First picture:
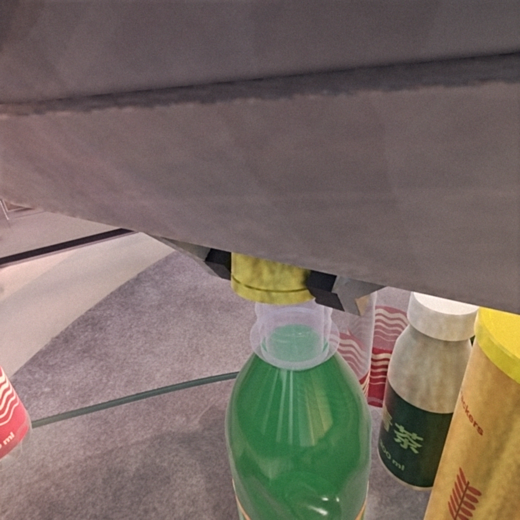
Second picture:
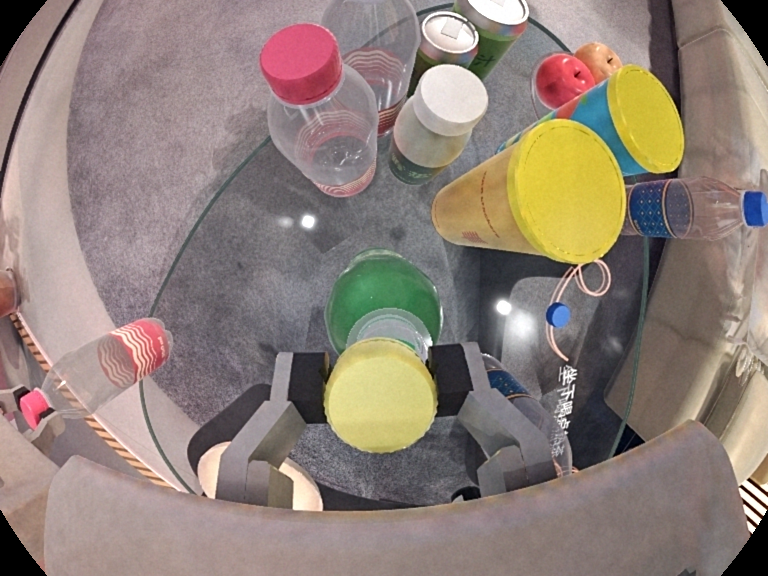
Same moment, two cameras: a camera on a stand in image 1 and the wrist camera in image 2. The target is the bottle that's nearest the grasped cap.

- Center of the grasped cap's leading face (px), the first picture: (276, 284)
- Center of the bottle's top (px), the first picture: (292, 294)
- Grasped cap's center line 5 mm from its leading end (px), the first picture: (277, 270)
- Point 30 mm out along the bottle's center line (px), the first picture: (289, 212)
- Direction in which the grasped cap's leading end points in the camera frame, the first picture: [-0.02, 0.95, 0.32]
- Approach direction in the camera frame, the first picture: [0.07, 0.89, 0.46]
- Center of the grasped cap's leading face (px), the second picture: (379, 385)
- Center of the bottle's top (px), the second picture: (392, 369)
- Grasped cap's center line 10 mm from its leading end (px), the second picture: (380, 395)
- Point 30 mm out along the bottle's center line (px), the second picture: (401, 421)
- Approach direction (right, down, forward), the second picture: [-0.04, -0.17, 0.98]
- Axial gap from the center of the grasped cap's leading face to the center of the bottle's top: 5 mm
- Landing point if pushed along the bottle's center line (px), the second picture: (379, 378)
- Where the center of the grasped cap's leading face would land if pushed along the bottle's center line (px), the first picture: (277, 295)
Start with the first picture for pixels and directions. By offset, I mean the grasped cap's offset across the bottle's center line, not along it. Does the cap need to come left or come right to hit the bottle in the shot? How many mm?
Right, 5 mm
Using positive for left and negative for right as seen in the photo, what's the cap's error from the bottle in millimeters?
+5 mm
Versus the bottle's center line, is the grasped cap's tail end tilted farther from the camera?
Yes
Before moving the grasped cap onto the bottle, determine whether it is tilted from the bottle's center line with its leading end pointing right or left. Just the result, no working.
Left
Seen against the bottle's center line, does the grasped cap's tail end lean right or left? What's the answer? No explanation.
Right
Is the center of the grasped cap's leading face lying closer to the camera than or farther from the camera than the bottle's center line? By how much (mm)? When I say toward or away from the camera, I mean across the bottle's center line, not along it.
0 mm
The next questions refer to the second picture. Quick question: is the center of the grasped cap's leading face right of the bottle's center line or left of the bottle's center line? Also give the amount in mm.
5 mm left
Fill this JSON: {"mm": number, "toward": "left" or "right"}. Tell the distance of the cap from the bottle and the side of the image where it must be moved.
{"mm": 5, "toward": "right"}
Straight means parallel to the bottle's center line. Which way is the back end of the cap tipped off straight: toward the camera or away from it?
The back end is tipped toward the camera.
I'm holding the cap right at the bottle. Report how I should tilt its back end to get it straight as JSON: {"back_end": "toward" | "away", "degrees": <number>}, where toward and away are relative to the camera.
{"back_end": "away", "degrees": 10}
